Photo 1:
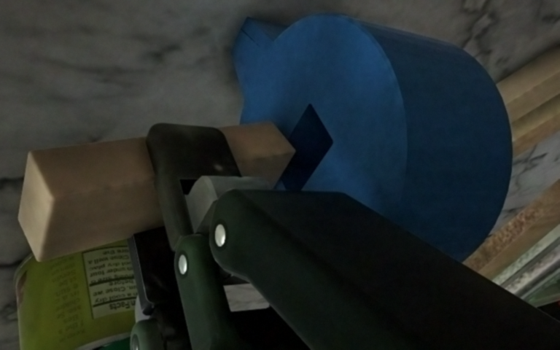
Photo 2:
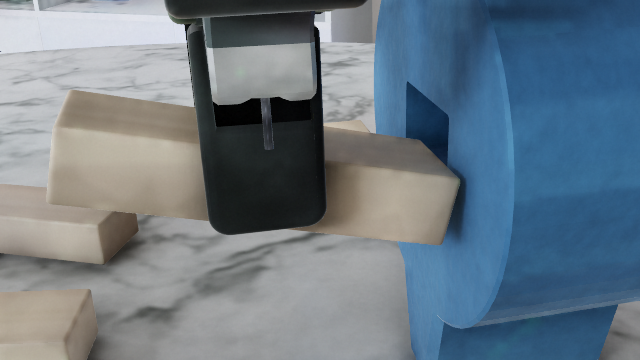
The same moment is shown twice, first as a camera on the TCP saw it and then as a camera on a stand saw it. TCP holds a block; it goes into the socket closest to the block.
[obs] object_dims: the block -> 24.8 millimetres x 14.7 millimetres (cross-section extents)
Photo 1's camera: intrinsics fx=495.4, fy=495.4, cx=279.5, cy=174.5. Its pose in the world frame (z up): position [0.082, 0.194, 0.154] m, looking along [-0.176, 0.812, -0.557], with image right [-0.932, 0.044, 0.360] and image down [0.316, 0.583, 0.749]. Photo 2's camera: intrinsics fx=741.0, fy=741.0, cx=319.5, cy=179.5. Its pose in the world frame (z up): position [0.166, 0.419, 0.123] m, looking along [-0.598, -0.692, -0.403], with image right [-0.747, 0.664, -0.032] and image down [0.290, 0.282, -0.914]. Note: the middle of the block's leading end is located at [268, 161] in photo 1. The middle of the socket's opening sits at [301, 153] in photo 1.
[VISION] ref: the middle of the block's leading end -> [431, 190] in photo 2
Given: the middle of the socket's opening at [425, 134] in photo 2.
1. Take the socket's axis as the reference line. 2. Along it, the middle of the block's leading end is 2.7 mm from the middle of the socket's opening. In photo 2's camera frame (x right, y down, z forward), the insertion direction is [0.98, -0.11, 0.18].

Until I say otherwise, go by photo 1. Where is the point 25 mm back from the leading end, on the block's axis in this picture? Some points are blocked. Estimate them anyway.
[208, 173]
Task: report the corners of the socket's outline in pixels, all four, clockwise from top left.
[310, 102], [334, 142], [292, 202], [273, 163]
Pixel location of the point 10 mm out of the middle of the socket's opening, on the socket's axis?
[274, 152]
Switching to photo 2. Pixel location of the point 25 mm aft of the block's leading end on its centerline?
[318, 175]
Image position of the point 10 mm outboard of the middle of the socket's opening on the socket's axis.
[382, 138]
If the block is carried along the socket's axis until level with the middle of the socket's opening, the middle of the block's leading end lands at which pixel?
[443, 188]
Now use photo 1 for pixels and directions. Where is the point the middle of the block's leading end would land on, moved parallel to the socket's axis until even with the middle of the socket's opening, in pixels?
[275, 162]
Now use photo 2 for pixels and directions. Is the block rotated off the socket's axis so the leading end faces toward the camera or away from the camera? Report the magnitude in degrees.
5° away
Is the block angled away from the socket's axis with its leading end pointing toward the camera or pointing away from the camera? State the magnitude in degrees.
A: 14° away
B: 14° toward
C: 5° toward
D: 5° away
D
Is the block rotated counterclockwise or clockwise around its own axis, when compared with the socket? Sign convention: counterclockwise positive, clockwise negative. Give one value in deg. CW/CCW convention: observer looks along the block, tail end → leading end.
1
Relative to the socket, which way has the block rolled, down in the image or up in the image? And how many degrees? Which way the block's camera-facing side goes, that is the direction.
1° up
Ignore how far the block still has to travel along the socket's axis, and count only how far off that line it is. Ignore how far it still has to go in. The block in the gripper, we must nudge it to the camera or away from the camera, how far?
Away from the camera, 8 mm.
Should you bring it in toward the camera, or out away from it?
Out away from it
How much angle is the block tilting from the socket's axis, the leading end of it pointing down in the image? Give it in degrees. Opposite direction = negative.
13
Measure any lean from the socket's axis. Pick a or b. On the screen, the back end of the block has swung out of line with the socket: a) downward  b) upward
b
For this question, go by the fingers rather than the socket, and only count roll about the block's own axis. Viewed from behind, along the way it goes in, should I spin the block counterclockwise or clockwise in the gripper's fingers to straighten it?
clockwise
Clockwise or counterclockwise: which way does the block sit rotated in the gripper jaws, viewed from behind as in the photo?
Counterclockwise
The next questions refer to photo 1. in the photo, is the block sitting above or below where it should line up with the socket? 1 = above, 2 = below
2
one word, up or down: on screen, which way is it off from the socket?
down
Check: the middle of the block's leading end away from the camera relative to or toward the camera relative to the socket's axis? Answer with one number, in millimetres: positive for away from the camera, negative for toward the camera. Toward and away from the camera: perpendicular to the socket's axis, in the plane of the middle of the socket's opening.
14
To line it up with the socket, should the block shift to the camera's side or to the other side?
the camera's side
